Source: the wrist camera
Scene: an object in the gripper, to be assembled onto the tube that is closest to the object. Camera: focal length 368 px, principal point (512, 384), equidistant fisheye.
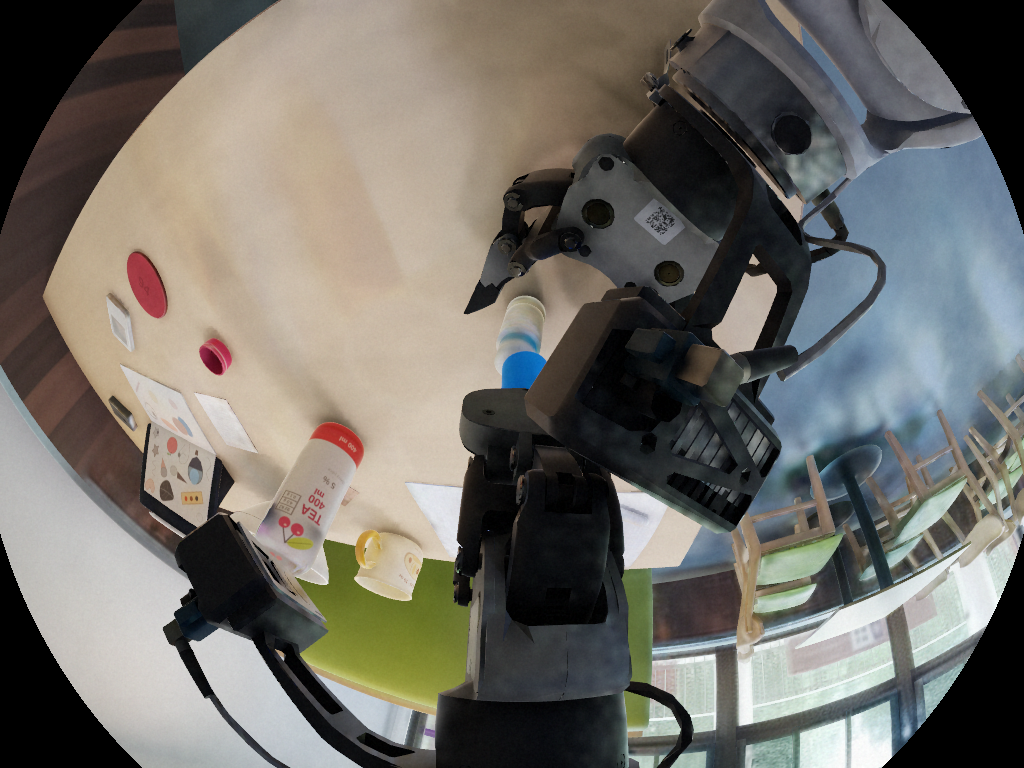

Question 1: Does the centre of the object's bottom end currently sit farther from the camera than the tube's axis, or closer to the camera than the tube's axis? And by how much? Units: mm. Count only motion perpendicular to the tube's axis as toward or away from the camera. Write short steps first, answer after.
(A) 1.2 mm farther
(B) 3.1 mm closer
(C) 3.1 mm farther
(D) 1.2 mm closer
Leading end at (525, 369), tube at (513, 365)
Gap along the axis ≈ 5.0 mm
Pushed straight on, it lands at (526, 363)
Its miss has a component of 4.5 px closer to the camera
Scale that way ≈ 1.46 px/mm
Offset = 4.5 / 1.46 = 3.1 mm
So: B
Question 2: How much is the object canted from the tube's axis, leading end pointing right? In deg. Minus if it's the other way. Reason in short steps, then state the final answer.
Leading end at (525, 369)
10 mm back along its center line: (525, 382)
If it were straight, that would be at (523, 381)
The difference has a component of 2.9 px right
At about 1.97 px/mm, that's 2.9 / 1.97 = 1.5 mm
Its tail end leans asin(1.5 / 10) = 9° that way, so its leading end points left
So: -9
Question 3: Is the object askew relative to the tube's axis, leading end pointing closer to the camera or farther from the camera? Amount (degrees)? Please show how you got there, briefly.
Leading end at (525, 369)
10 mm back along its center line: (525, 382)
If it were straight, that would be at (523, 381)
The difference has a component of 0.2 px farther from the camera
At about 1.5 px/mm, that's 0.2 / 1.5 = 0.1 mm
Its tail end leans asin(0.1 / 10) = 1° that way, so its leading end points closer to the camera
So: Closer, 1°
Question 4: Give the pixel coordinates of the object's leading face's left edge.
(502, 366)
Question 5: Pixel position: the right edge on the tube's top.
(533, 369)
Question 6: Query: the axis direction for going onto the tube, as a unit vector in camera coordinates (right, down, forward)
[0.15, -0.64, 0.75]
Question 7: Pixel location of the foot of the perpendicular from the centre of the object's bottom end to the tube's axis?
(512, 371)
